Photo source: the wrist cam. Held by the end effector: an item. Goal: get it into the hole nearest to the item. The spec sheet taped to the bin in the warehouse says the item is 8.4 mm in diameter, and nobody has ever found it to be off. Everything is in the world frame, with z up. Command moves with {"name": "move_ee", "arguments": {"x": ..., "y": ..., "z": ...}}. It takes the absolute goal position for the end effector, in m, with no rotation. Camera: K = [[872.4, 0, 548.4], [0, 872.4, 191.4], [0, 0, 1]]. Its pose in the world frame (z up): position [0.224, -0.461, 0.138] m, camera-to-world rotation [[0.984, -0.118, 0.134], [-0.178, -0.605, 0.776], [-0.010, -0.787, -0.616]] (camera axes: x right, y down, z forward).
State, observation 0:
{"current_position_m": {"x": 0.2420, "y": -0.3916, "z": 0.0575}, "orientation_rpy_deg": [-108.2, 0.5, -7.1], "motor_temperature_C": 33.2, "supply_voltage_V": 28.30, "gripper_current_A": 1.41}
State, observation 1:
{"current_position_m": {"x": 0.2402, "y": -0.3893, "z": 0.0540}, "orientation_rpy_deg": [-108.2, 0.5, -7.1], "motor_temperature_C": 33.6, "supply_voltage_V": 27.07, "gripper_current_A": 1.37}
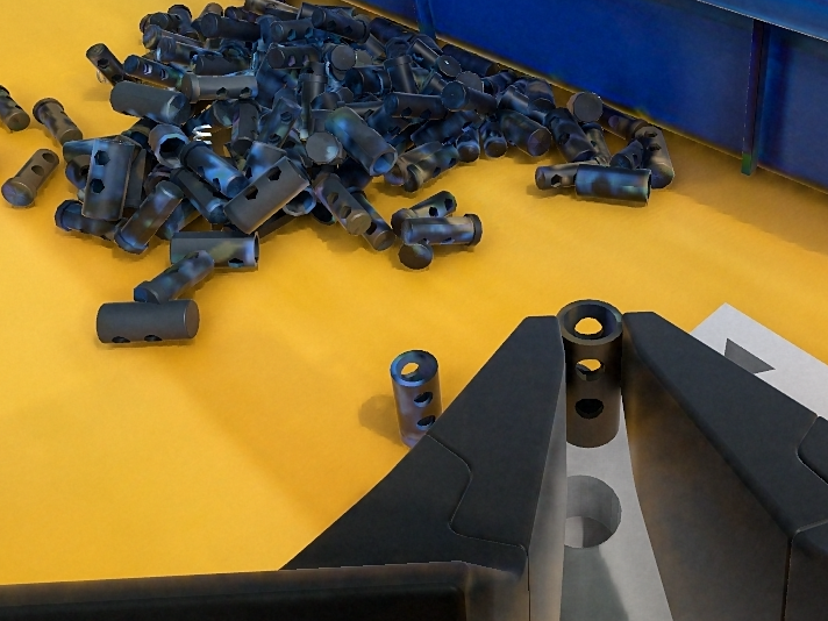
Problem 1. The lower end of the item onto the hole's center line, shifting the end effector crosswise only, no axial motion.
{"name": "move_ee", "arguments": {"x": 0.2389, "y": -0.3923, "z": 0.0540}}

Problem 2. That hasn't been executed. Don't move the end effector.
{"name": "move_ee", "arguments": {"x": 0.2402, "y": -0.3893, "z": 0.0540}}

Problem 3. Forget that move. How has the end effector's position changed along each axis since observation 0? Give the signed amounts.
{"x": -0.0018, "y": 0.0023, "z": -0.0035}
